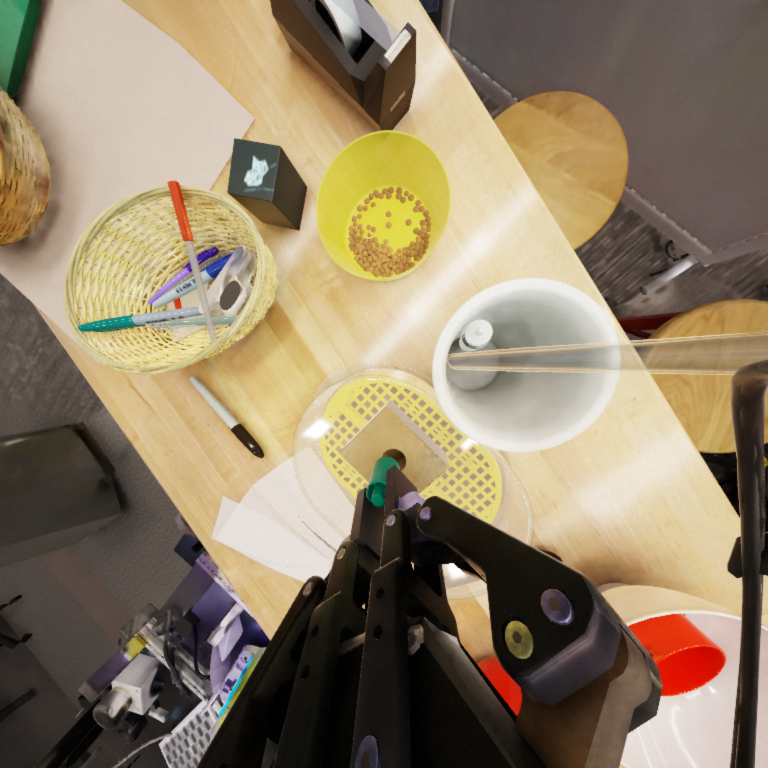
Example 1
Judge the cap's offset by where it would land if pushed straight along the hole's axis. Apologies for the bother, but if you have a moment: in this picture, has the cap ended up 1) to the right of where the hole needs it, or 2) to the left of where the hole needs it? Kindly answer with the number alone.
2

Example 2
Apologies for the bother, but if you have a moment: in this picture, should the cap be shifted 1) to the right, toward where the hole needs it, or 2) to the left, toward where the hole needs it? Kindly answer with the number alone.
1

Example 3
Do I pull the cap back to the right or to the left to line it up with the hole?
right
